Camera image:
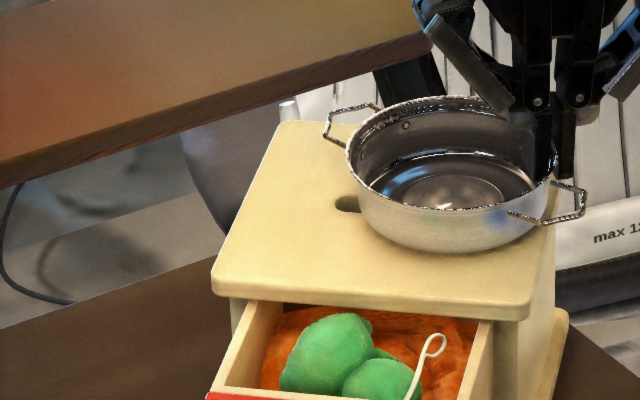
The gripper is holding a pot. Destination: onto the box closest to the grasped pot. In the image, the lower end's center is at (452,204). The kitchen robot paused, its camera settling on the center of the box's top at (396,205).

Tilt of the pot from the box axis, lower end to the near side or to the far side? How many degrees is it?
Far side, 2.6 deg
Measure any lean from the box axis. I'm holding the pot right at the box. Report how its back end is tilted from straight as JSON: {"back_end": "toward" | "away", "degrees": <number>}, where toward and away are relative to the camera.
{"back_end": "toward", "degrees": 2.6}
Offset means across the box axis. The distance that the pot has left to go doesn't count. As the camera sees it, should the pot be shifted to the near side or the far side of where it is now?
the far side
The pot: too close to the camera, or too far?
Too close
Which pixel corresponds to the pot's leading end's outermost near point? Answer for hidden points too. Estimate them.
(454,255)
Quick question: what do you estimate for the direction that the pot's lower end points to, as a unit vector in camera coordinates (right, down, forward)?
[0.04, 0.83, 0.55]
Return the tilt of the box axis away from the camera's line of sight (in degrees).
59.1 deg
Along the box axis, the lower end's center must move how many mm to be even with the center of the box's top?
2.7 mm
